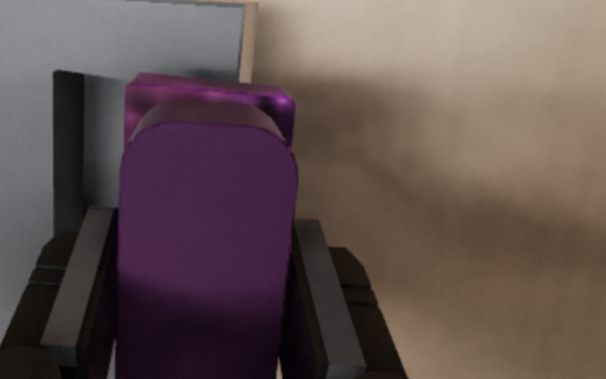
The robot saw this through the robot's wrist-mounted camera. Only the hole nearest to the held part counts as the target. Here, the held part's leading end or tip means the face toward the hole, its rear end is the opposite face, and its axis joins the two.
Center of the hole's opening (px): (108, 197)
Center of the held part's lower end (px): (200, 219)
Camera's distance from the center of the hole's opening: 14.8 cm
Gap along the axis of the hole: 15.6 mm
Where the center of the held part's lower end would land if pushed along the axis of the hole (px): (212, 196)
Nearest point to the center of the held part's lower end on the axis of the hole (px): (85, 220)
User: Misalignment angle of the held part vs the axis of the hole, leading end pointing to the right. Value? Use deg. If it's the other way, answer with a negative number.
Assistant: -11
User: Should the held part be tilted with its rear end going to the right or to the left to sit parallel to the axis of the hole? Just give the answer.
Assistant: Left
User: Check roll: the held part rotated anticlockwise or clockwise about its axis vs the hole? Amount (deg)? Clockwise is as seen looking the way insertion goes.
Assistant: Anticlockwise, 1 deg
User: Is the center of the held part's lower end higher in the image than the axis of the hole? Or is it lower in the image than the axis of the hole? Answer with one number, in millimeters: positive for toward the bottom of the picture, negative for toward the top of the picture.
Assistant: -3.3
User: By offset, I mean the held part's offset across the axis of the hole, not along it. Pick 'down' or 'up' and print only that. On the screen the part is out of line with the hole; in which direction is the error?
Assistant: up
